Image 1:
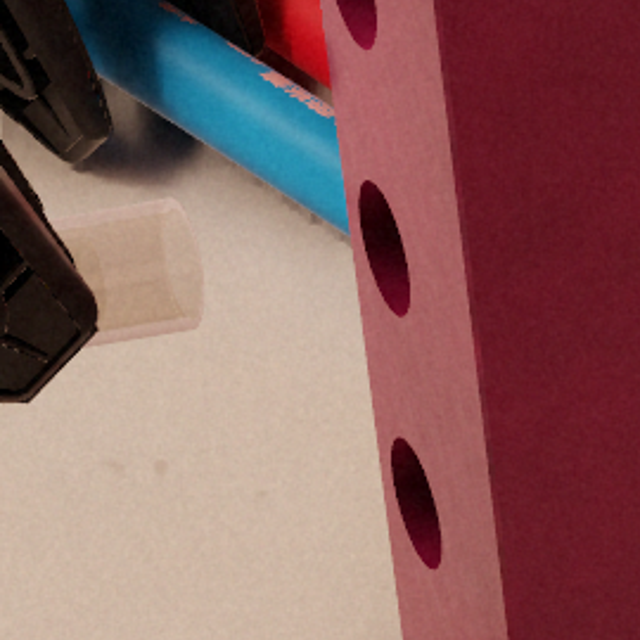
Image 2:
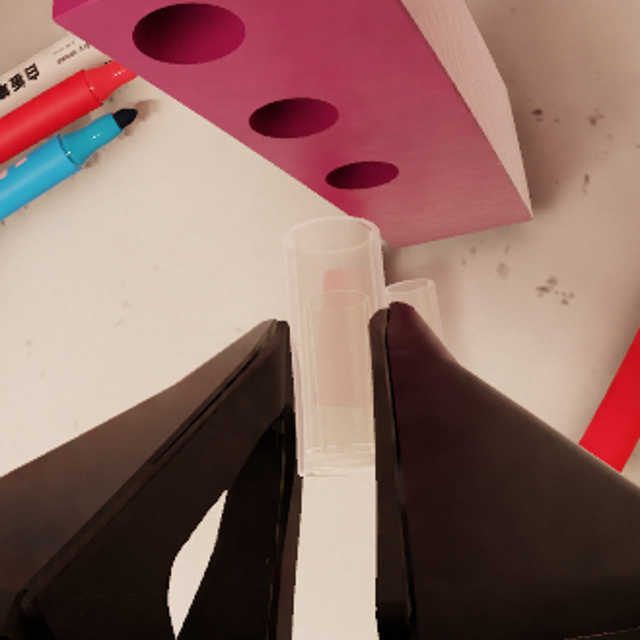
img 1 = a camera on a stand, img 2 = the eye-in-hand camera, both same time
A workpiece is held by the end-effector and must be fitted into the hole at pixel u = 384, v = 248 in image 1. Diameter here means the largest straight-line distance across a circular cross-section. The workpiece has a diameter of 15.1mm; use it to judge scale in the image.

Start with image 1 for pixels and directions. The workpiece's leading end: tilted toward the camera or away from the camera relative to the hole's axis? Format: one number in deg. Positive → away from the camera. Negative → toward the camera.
3

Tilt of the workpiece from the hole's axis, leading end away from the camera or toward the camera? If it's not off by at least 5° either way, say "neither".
neither

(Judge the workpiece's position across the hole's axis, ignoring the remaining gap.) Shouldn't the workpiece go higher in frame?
No

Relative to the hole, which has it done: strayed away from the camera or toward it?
toward

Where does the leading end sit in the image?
(182, 263)

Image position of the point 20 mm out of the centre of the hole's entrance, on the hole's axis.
(222, 292)

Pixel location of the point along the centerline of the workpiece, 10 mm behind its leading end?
(97, 278)

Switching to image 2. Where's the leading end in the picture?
(331, 235)

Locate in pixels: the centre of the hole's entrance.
(293, 119)

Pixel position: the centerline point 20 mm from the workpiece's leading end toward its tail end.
(340, 361)

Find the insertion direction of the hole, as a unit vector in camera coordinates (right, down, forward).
[-0.07, -0.96, 0.25]

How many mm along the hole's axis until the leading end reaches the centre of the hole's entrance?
26.3 mm

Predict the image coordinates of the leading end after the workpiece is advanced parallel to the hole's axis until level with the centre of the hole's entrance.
(314, 86)

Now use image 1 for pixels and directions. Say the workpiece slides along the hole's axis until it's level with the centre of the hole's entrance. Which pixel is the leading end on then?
(400, 206)

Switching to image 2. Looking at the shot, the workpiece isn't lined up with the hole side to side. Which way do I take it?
Left
